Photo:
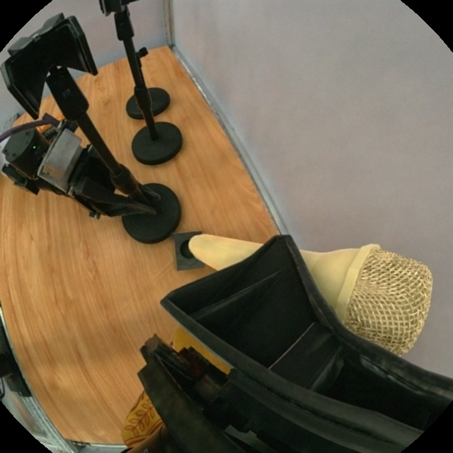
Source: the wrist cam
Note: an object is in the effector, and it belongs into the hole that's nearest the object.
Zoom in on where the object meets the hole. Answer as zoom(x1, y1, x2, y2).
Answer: zoom(140, 200, 240, 300)
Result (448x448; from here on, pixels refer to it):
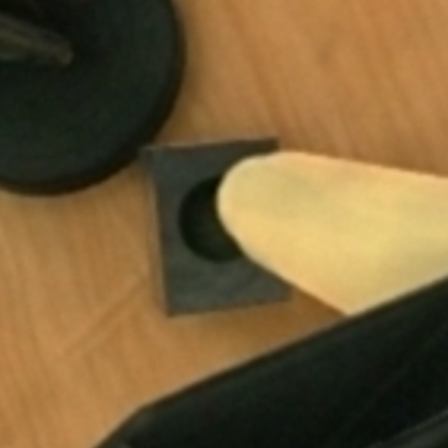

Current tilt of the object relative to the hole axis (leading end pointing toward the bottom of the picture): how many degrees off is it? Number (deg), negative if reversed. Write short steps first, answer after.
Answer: Leading end at (258, 200)
50 mm back along its center line: (335, 228)
If it were straight, that would be at (320, 213)
The difference has a component of 16.2 px toward the bottom of the picture
At about 4.29 px/mm, that's 16.2 / 4.29 = 3.8 mm
Its rear end leans asin(3.8 / 50) = 4° that way, so its leading end points toward the top of the picture
So: -4

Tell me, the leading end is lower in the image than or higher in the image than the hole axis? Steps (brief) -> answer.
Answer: Leading end at (258, 200), hole at (220, 219)
Gap along the axis ≈ 32.3 mm
Pushed straight in, it lands at (229, 194)
Its miss has a component of 25.1 px toward the top of the picture
Scale that way ≈ 3.14 px/mm
Offset = 25.1 / 3.14 = 8.0 mm
So: higher

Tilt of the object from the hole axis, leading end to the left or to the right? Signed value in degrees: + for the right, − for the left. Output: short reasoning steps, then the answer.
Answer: Leading end at (258, 200)
50 mm back along its center line: (335, 228)
If it were straight, that would be at (320, 213)
The difference has a component of 15.6 px to the right
At about 4.02 px/mm, that's 15.6 / 4.02 = 3.9 mm
Its rear end leans asin(3.9 / 50) = 4° that way, so its leading end points to the left
So: -4
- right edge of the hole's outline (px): (262, 218)
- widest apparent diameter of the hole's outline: 86 px
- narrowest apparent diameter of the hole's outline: 83 px
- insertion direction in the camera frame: [-0.42, 0.03, 0.91]
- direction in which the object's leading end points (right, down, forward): [-0.49, -0.05, 0.87]
